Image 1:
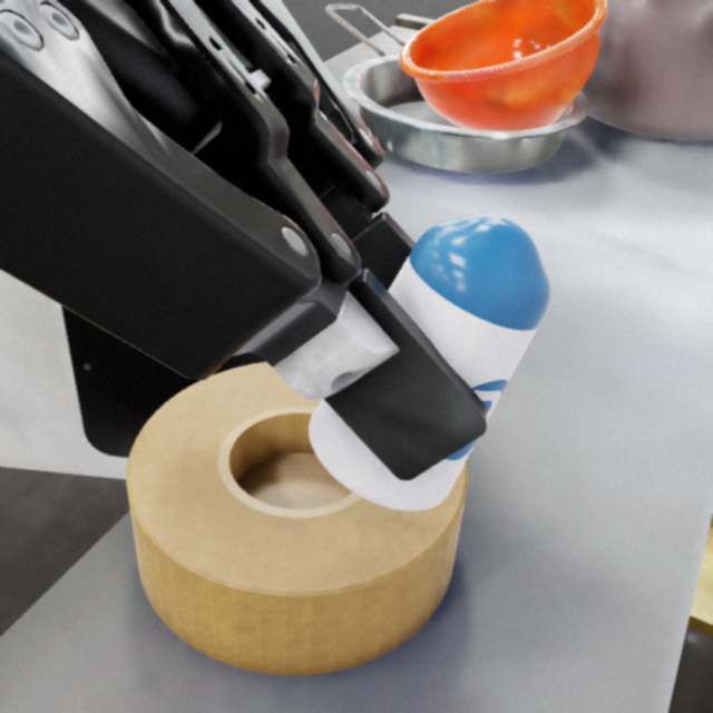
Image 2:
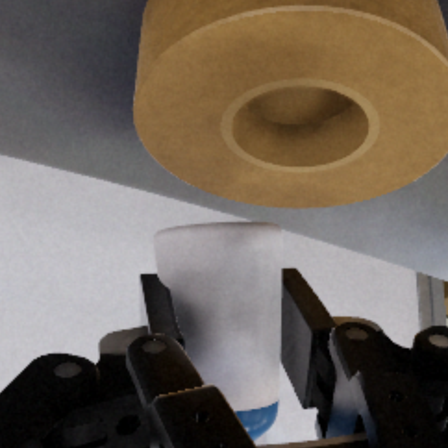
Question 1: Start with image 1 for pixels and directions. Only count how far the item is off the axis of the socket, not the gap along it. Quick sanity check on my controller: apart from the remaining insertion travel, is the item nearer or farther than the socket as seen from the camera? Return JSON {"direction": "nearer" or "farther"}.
{"direction": "nearer"}
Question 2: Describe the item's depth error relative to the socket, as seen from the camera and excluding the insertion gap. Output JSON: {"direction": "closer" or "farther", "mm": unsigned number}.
{"direction": "closer", "mm": 20.5}
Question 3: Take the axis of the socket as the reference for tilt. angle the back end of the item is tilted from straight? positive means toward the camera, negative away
-7°
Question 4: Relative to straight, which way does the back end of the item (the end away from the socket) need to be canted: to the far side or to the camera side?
Camera side
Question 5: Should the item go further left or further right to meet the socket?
left
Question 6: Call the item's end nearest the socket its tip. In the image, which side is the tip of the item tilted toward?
Left
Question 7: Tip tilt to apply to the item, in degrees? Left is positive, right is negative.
-21°
